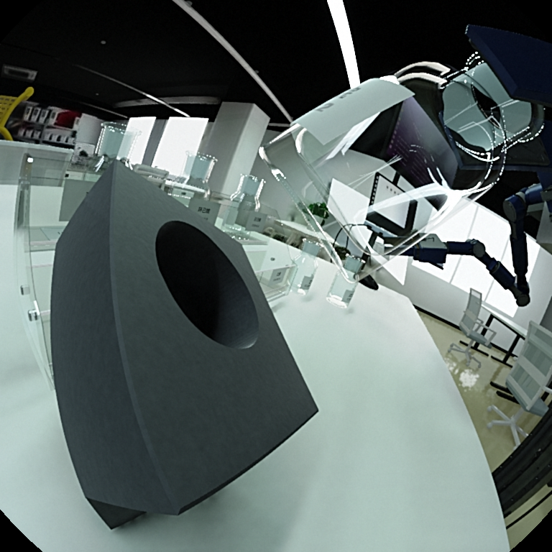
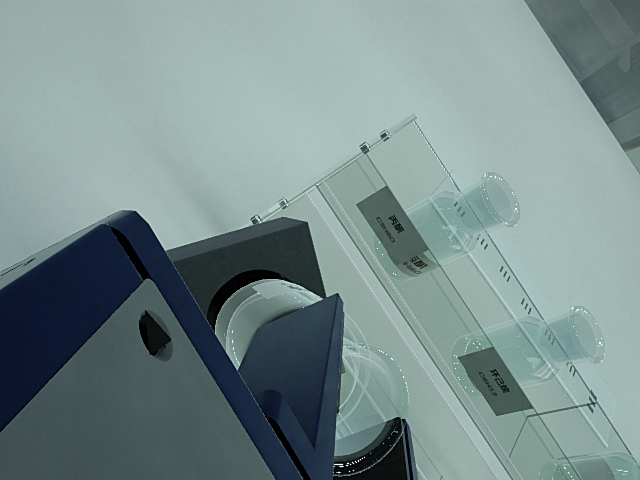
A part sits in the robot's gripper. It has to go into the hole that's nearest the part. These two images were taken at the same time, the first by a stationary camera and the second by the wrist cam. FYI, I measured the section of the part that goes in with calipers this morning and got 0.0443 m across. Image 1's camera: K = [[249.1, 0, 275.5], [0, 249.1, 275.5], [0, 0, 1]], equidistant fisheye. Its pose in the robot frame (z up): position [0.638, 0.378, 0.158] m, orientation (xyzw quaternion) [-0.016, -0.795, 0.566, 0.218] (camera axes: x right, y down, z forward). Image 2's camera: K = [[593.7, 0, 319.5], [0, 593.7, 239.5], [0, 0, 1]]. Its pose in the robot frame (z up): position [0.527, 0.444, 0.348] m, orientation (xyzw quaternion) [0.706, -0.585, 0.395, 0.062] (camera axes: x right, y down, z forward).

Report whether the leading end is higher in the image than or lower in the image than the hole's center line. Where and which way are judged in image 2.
higher
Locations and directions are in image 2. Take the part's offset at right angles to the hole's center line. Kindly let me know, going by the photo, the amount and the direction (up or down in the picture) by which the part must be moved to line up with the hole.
Down, 3.7 mm
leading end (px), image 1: [304, 216]
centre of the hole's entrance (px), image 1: [213, 280]
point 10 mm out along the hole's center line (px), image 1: [238, 263]
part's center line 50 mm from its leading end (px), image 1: [441, 131]
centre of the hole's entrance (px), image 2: [257, 320]
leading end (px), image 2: [268, 331]
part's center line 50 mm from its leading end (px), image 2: [304, 367]
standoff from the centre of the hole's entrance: 34.2 mm
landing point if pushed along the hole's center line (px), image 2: [250, 313]
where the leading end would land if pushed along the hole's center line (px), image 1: [207, 284]
